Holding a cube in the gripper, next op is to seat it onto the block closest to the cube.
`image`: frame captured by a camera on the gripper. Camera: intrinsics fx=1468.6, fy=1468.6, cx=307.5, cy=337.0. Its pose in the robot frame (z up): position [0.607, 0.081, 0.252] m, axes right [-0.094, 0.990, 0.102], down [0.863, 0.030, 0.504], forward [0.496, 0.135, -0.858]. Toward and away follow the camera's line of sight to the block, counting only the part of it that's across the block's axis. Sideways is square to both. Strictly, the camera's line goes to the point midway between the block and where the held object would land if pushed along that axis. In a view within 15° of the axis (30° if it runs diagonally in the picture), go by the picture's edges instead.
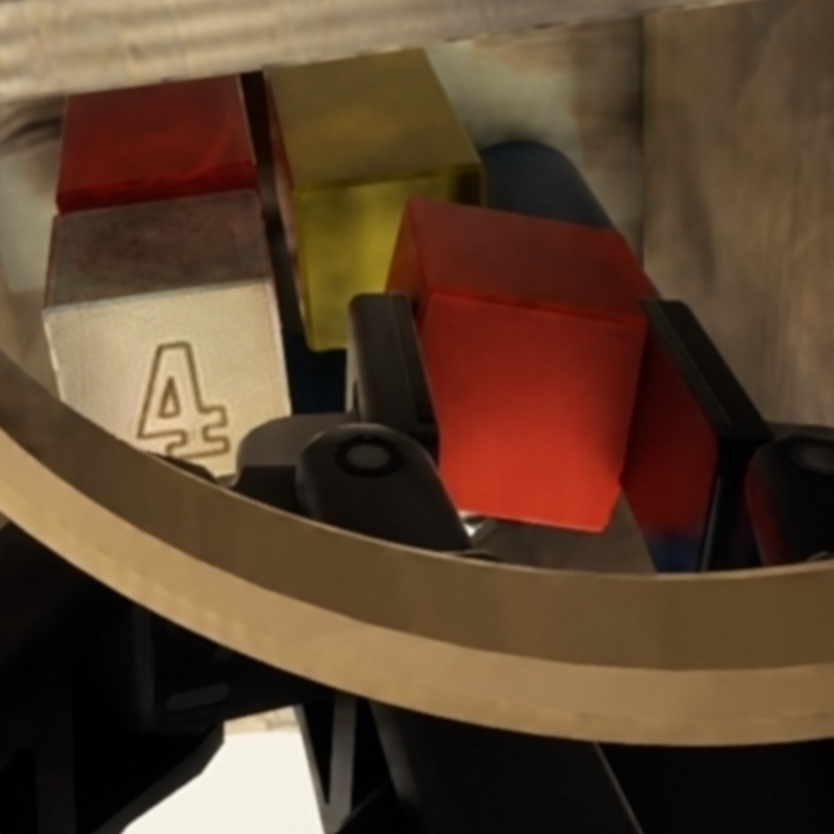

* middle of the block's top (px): (395, 262)
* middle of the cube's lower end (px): (489, 311)
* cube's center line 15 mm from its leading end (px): (504, 366)
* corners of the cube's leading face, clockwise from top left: (406, 192), (625, 230), (565, 420), (359, 387)
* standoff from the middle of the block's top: 25.5 mm
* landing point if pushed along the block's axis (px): (452, 225)
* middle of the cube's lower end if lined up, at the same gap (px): (424, 351)
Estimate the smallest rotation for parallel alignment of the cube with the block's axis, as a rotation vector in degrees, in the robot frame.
[-5, 2, 0]
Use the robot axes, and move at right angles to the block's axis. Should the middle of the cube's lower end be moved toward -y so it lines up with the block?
yes
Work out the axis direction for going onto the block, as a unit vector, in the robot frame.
[0.00, 0.00, -1.00]
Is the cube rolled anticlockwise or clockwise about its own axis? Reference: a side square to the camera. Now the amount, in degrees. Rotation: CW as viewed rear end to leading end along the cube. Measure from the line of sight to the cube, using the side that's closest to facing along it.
clockwise, 28°
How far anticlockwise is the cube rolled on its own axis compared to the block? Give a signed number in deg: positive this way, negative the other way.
-16
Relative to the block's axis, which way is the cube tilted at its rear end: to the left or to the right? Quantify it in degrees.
left, 4°
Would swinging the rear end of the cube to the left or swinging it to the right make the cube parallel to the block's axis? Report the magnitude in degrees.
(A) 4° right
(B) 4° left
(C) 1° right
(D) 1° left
A
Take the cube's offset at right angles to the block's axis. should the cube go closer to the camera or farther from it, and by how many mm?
farther from the camera, 2.4 mm
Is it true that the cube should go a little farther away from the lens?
Yes
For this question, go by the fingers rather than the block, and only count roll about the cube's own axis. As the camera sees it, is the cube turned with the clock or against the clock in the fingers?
with
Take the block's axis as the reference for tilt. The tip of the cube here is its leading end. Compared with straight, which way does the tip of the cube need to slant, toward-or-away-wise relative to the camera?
Toward the camera
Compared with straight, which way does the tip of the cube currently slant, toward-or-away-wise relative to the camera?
Away from the camera
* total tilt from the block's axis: 6°
